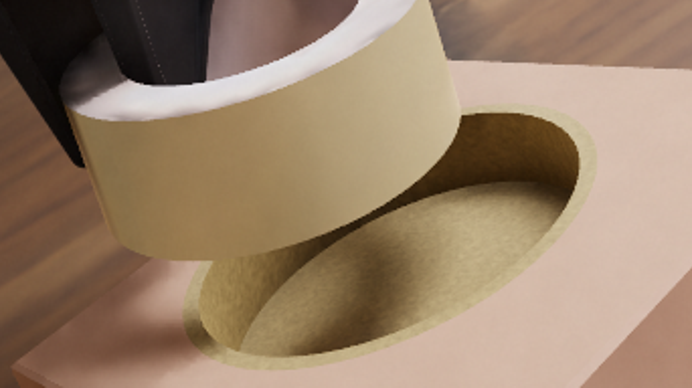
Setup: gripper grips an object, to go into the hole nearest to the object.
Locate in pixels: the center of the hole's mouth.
x=385, y=221

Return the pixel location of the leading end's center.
x=281, y=152

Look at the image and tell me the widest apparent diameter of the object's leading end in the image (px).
373 px

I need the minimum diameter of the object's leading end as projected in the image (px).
161 px

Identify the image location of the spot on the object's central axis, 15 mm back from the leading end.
x=258, y=80

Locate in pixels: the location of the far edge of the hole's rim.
x=348, y=151

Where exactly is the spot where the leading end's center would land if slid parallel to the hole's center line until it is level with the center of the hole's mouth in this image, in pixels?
x=312, y=218

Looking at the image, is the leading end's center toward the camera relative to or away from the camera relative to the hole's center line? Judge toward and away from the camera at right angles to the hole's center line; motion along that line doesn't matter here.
away

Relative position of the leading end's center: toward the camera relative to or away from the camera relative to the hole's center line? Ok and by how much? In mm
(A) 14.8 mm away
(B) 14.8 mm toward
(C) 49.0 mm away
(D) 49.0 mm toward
A

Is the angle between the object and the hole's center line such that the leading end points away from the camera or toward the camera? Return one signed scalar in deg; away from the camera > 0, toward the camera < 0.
4

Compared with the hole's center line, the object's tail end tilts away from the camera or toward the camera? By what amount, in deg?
toward, 4°

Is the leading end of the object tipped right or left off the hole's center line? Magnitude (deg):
left, 6°

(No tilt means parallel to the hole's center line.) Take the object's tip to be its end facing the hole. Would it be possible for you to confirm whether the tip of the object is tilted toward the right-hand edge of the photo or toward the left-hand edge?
It is tilted toward the left-hand edge.

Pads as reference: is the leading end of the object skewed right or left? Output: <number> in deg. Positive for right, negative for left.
1

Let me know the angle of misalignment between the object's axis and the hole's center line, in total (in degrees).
8°
